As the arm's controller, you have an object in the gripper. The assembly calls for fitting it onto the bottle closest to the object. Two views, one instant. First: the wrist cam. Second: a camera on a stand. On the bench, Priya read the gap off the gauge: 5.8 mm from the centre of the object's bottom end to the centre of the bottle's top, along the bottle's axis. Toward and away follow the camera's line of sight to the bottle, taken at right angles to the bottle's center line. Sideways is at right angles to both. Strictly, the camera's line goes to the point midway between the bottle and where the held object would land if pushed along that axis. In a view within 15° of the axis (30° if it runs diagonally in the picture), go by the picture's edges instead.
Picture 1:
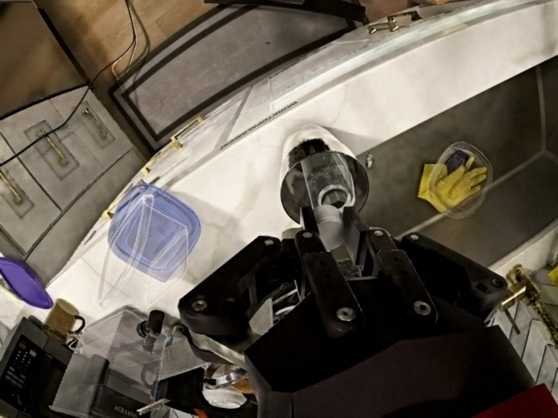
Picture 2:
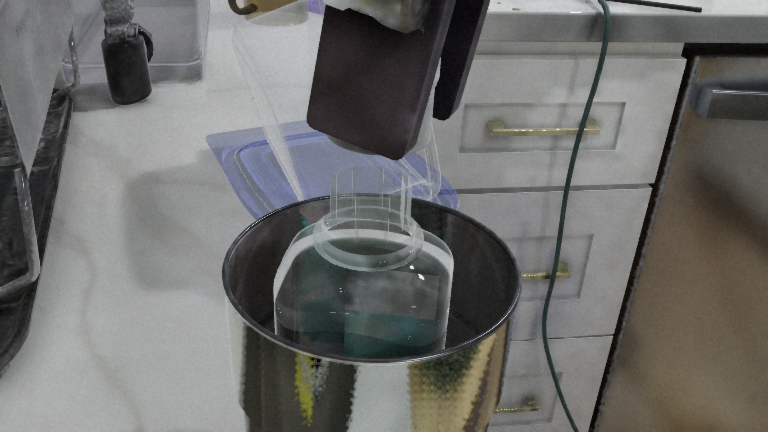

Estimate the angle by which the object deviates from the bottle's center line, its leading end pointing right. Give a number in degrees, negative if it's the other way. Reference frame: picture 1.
0
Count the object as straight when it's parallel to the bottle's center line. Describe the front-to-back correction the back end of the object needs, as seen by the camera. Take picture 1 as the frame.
Leaning away from the camera
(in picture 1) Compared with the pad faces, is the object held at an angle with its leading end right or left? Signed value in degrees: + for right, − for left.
0
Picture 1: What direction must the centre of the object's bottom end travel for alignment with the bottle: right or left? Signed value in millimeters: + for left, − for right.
-11.1
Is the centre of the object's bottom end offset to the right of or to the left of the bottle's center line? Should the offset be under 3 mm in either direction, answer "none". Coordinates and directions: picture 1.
left
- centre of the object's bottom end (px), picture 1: (324, 219)
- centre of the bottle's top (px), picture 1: (338, 210)
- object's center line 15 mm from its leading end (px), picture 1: (328, 232)
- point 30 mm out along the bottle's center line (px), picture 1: (349, 238)
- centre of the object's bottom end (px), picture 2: (378, 134)
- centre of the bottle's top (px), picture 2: (370, 180)
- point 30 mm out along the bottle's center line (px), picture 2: (375, 38)
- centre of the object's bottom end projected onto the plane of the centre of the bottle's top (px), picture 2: (377, 158)
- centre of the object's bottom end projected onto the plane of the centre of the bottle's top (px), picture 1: (322, 214)
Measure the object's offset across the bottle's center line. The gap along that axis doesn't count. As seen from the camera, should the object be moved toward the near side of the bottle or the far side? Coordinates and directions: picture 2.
near
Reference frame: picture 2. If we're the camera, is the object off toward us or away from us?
away from us
